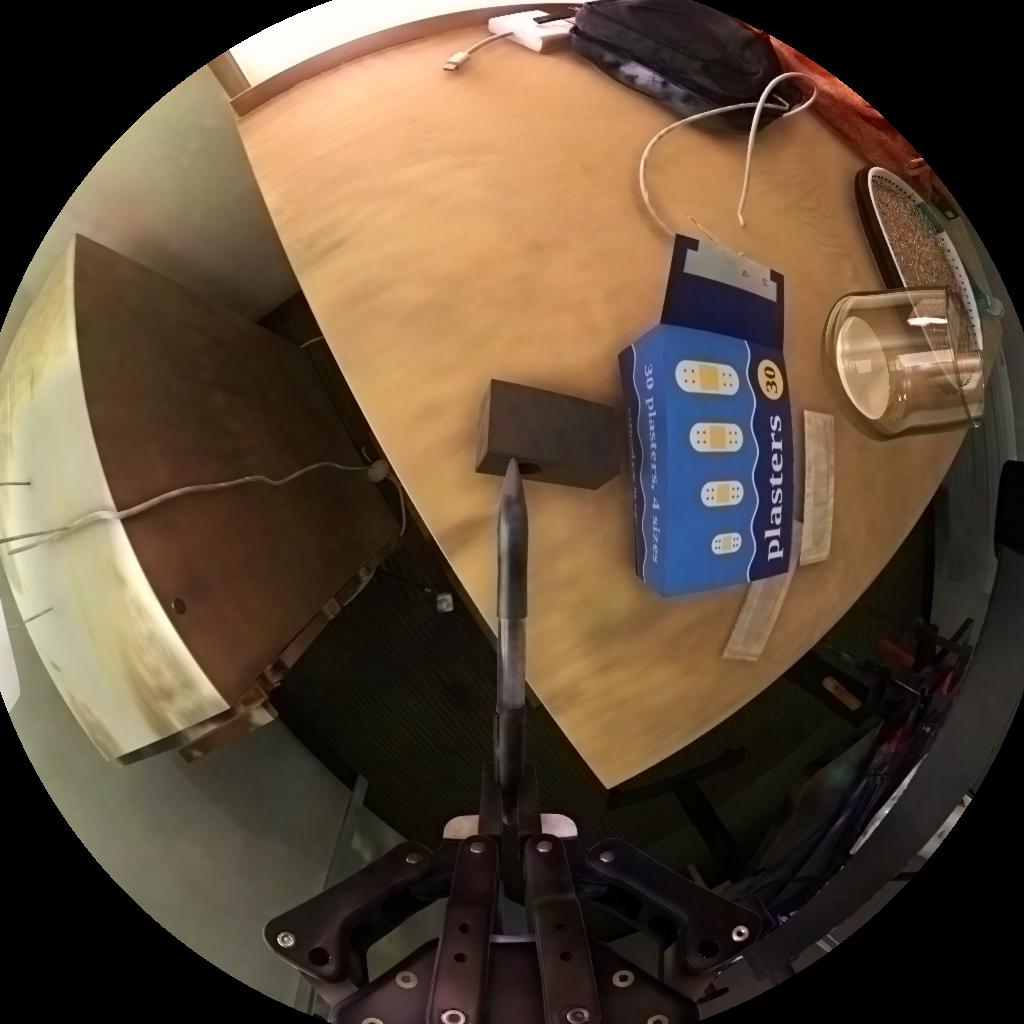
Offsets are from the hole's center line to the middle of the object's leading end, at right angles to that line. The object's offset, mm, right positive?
-4.7 mm
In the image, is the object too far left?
Yes
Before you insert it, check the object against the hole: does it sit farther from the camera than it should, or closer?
Closer
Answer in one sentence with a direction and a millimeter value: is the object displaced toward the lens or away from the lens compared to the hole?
It is displaced 9.4 mm toward the lens.
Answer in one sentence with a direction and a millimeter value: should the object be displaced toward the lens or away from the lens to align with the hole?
It should be displaced 9.4 mm away from the lens.
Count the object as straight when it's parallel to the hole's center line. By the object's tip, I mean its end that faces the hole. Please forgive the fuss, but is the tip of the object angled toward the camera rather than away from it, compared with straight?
Yes
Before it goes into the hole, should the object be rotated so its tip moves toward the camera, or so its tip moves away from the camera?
It should be rotated so its tip moves away from the camera.
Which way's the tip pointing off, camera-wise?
Toward the camera.
